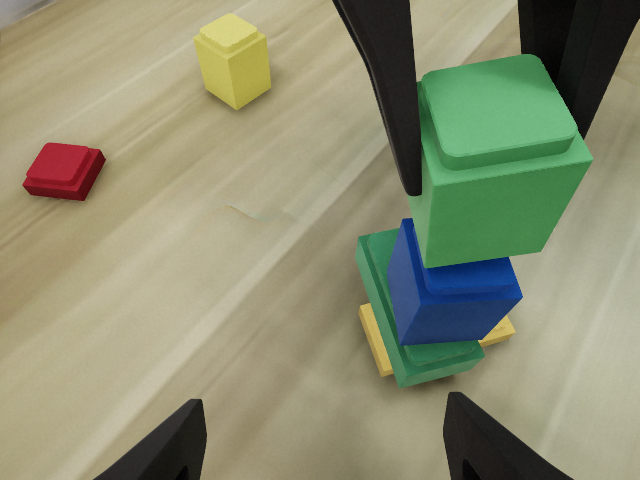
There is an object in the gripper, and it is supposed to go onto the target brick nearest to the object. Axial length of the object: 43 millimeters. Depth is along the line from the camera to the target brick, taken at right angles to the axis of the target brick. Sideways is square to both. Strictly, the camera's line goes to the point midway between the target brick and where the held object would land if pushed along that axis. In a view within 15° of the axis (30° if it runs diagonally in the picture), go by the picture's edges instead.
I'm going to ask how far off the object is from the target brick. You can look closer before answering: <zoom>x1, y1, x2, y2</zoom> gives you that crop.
<zoom>290, 60, 630, 400</zoom>
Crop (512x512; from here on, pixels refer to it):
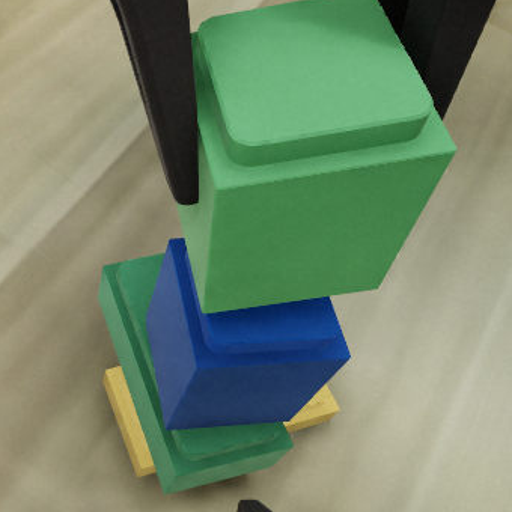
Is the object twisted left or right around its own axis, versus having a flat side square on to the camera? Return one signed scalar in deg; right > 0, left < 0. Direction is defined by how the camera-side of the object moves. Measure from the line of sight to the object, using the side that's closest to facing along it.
25
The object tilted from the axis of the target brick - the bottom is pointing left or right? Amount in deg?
Right, 7°
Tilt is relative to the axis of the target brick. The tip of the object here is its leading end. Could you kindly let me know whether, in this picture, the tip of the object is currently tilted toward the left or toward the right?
The tip is tilted toward the right.
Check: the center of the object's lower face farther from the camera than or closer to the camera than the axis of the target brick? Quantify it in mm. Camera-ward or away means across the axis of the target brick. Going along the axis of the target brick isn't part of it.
Farther, 3 mm
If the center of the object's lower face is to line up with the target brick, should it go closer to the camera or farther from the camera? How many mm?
Closer, 3 mm
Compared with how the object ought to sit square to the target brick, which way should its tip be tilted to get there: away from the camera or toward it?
Toward it
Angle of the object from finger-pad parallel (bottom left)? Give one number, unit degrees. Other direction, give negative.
1
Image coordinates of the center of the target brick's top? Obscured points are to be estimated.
[262, 283]
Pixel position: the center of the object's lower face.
[266, 233]
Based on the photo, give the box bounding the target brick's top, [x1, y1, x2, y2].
[186, 227, 345, 345]
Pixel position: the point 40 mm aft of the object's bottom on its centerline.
[303, 78]
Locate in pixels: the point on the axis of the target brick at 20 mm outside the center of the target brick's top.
[294, 226]
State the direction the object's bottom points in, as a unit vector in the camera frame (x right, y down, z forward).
[0.15, 0.51, 0.85]
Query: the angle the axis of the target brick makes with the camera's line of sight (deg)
36°
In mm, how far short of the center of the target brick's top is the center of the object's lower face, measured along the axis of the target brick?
11 mm
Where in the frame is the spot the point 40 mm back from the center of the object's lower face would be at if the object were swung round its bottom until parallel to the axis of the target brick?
[349, 71]
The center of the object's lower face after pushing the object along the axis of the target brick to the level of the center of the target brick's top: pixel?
[250, 264]
